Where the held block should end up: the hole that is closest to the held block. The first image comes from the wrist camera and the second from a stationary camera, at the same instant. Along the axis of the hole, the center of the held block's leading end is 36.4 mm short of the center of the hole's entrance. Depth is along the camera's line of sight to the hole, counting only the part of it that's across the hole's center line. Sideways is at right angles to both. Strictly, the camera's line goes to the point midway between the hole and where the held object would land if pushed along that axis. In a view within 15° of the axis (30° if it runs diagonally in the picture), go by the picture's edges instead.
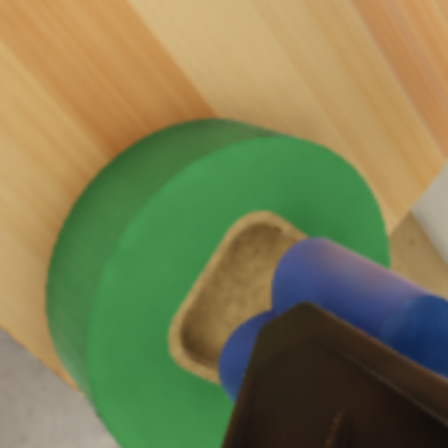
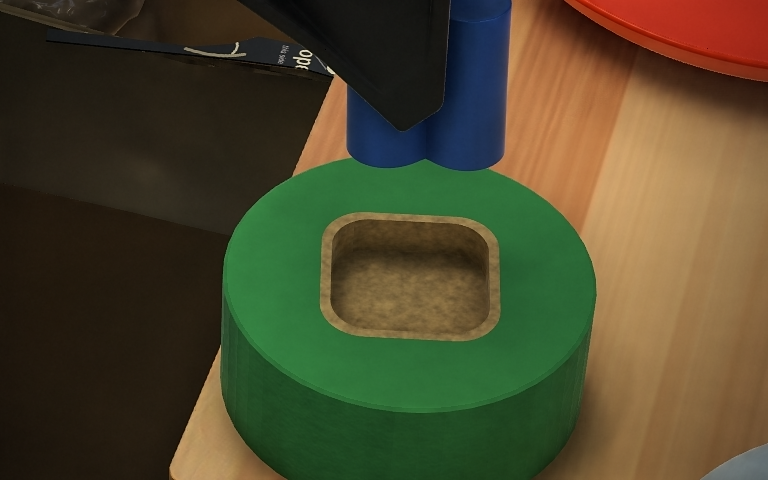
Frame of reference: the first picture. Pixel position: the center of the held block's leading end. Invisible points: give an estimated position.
[317, 339]

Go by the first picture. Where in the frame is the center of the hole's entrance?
[261, 306]

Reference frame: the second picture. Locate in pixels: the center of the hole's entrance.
[410, 275]

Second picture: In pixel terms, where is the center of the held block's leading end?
[426, 127]

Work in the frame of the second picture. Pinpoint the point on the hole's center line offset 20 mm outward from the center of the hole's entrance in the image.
[415, 212]

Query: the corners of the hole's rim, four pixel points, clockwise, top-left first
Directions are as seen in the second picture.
[333, 217], [488, 225], [490, 335], [328, 327]

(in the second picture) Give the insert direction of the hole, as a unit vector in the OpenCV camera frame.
[-0.05, 0.73, 0.68]

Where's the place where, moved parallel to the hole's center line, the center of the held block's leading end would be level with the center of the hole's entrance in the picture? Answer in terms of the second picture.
[416, 242]

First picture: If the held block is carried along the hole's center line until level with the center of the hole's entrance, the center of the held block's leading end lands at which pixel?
[234, 282]

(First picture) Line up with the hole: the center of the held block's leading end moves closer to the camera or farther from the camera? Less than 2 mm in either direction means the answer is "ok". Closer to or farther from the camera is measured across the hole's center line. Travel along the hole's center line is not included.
farther

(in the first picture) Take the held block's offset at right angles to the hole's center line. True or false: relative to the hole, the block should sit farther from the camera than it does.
True

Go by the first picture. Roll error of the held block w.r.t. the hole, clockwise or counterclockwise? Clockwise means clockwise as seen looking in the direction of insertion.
clockwise

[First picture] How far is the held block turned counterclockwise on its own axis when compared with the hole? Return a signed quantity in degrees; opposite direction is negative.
-2

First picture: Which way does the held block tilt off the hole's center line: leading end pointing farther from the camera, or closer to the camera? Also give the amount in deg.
farther, 8°

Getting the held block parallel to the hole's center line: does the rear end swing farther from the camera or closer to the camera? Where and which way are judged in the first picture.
farther

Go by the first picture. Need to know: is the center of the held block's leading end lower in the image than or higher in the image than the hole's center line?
higher
